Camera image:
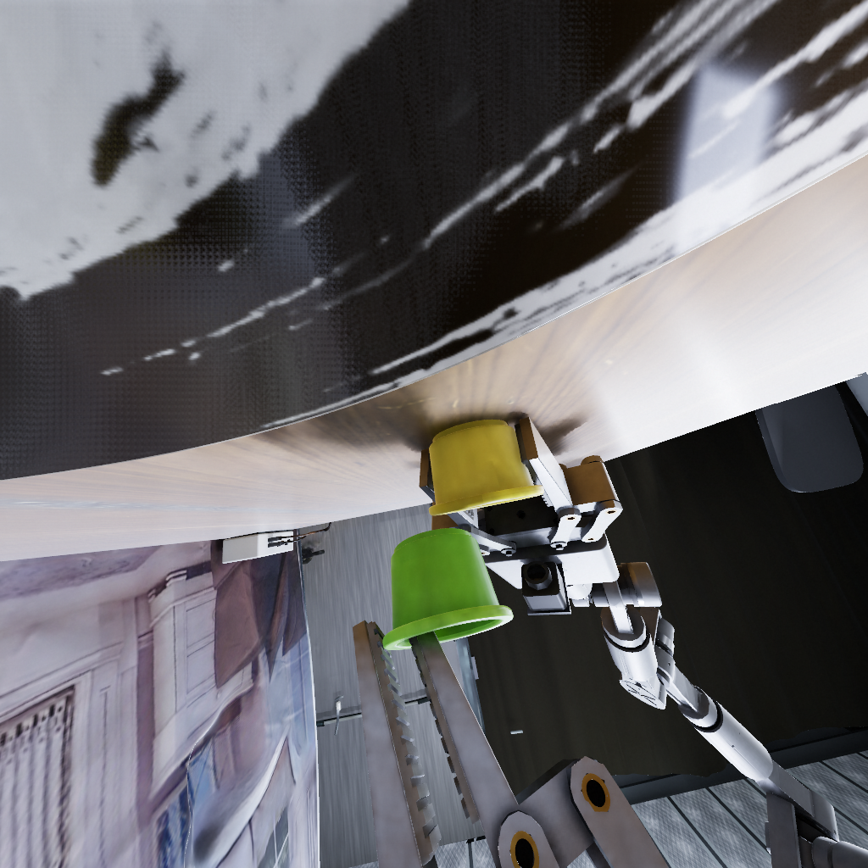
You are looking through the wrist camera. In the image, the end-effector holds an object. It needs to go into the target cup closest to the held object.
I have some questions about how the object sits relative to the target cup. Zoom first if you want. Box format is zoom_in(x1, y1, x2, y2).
zoom_in(270, 400, 620, 750)
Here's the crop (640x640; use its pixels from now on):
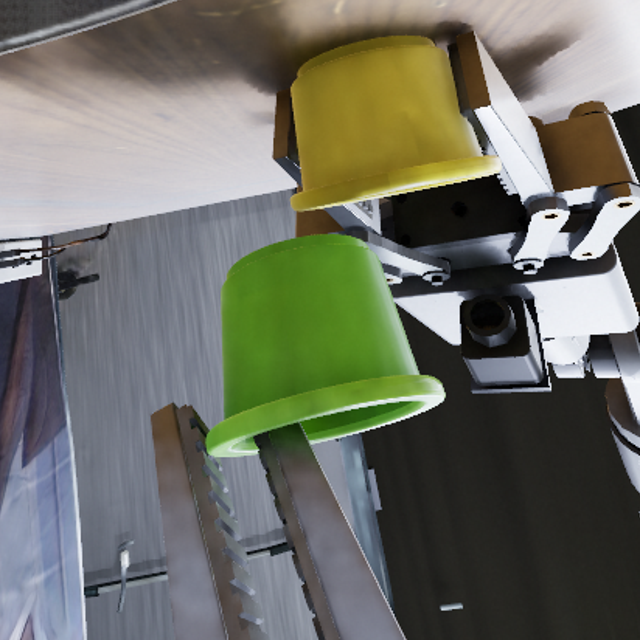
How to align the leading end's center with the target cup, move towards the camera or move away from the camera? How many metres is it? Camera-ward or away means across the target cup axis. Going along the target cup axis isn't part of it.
Hard to tell from this view: probably between 0.011 m towards and 0.007 m away. A closer look or another angle would help.
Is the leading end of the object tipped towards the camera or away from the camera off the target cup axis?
away
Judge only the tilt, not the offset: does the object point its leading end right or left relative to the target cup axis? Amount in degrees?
left, 3°
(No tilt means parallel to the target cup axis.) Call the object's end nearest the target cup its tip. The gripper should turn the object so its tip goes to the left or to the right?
So the tip goes to the right.
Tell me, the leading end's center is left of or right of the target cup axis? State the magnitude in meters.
left, 0.028 m
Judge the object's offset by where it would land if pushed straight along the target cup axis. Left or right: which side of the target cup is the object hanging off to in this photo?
left
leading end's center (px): (298, 265)
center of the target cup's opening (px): (395, 192)
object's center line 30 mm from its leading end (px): (324, 404)
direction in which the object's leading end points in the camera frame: [-0.18, -0.74, 0.65]
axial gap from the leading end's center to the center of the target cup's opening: 0.013 m
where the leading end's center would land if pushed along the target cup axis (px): (289, 212)
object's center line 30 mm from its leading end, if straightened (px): (322, 399)
